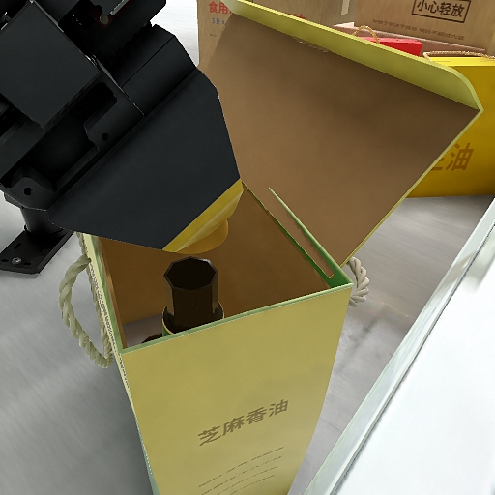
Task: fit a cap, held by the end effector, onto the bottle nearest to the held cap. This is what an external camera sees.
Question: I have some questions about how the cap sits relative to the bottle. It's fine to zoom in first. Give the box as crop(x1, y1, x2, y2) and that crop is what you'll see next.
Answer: crop(110, 200, 240, 330)
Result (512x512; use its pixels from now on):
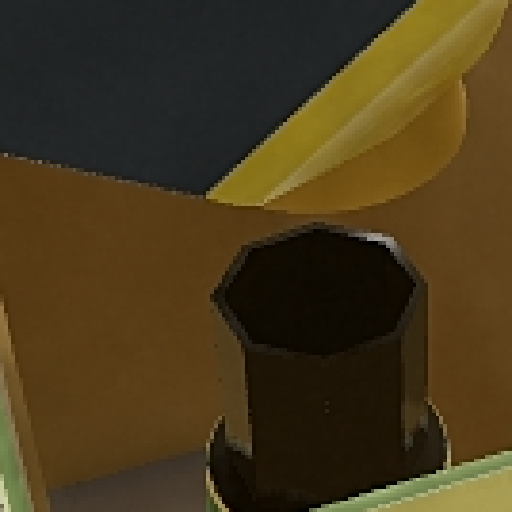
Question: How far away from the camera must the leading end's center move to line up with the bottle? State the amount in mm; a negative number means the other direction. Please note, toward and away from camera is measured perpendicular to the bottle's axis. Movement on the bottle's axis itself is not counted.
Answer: 0
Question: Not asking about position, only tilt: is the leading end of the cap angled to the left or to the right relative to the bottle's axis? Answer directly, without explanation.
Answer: right
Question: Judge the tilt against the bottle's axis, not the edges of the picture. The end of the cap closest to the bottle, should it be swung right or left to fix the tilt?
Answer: It should be swung left.
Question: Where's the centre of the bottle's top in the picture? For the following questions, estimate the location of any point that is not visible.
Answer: [320, 289]
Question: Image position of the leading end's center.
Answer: [328, 126]
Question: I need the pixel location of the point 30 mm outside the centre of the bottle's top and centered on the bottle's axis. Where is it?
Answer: [311, 103]
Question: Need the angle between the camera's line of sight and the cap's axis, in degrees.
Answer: 54
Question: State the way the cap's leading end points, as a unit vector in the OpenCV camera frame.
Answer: [0.01, 0.78, 0.62]
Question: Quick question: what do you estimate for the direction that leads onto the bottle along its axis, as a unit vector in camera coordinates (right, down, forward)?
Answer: [-0.05, 0.79, 0.62]
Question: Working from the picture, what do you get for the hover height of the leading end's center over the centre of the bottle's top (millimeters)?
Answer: 26
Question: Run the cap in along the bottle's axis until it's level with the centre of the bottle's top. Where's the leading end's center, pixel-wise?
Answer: [335, 286]
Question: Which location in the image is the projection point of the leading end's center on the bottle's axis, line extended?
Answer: [312, 128]
